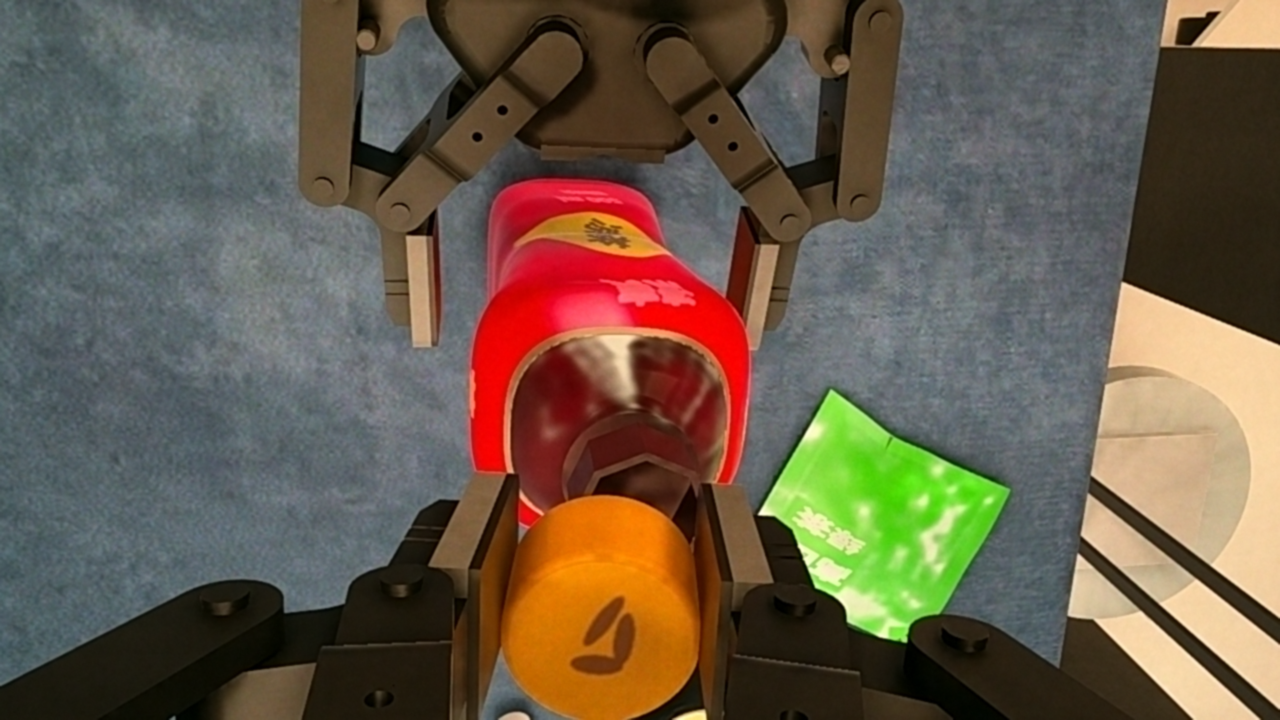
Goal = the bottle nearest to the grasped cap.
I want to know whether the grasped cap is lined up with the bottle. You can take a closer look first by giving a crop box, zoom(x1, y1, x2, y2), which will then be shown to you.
zoom(400, 340, 780, 720)
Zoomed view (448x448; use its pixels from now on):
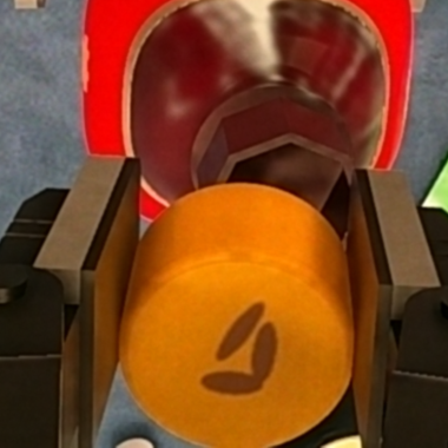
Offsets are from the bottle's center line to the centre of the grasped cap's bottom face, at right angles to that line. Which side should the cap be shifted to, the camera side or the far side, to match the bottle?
The camera side, 2 mm.
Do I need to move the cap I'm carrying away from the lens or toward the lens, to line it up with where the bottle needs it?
I need to move it toward the lens.
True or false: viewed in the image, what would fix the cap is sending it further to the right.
True
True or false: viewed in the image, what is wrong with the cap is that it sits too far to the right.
False
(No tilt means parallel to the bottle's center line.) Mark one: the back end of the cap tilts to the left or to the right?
left
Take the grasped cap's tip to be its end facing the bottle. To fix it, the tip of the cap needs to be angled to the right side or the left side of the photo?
It needs to be angled to the left side.
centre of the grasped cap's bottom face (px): [240, 279]
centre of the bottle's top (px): [286, 210]
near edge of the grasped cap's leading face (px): [218, 183]
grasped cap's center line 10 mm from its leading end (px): [238, 321]
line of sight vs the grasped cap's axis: 32.2°
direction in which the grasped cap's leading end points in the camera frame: [-0.01, -0.34, 0.94]
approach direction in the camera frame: [-0.12, -0.31, 0.94]
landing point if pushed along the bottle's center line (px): [232, 234]
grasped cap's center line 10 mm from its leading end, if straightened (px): [247, 319]
